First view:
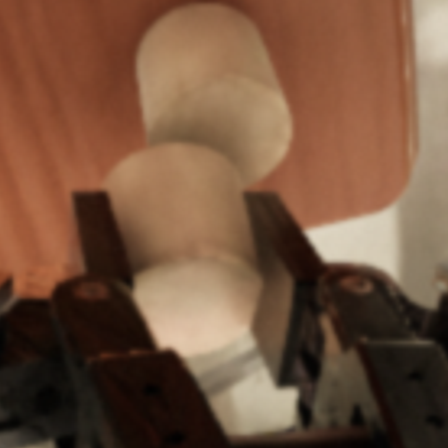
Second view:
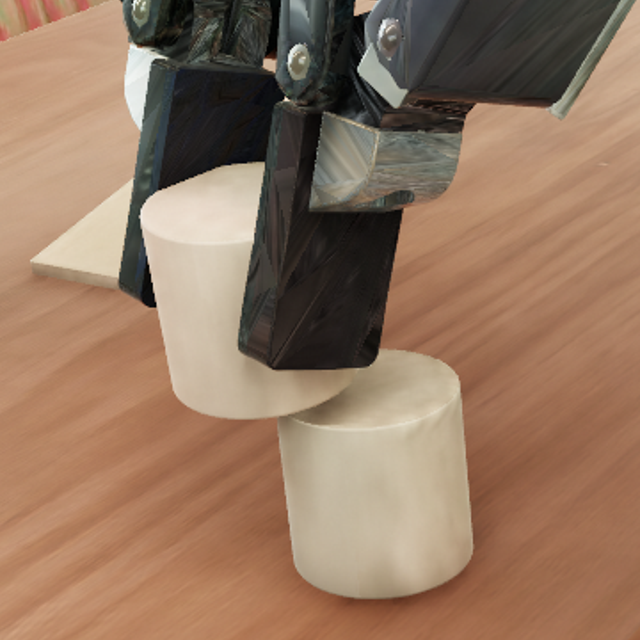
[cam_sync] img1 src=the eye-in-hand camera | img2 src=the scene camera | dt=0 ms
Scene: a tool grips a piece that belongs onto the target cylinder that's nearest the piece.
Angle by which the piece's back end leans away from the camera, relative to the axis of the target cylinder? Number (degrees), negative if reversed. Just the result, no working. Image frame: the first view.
4.2
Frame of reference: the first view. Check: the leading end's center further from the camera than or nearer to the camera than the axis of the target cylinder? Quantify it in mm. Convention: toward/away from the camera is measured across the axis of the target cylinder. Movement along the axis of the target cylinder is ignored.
further, 8.6 mm
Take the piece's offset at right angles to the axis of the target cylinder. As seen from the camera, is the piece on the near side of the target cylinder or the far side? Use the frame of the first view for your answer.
far
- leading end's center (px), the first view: (169, 196)
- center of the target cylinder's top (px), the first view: (221, 139)
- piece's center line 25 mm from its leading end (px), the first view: (186, 293)
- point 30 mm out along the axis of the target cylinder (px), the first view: (249, 244)
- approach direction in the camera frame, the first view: [0.00, -0.61, 0.79]
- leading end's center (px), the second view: (266, 374)
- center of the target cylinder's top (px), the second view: (366, 386)
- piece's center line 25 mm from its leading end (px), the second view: (243, 226)
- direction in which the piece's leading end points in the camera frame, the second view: [0.11, 0.89, 0.45]
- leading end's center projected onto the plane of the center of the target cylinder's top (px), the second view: (268, 392)
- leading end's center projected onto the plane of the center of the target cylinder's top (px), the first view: (167, 186)
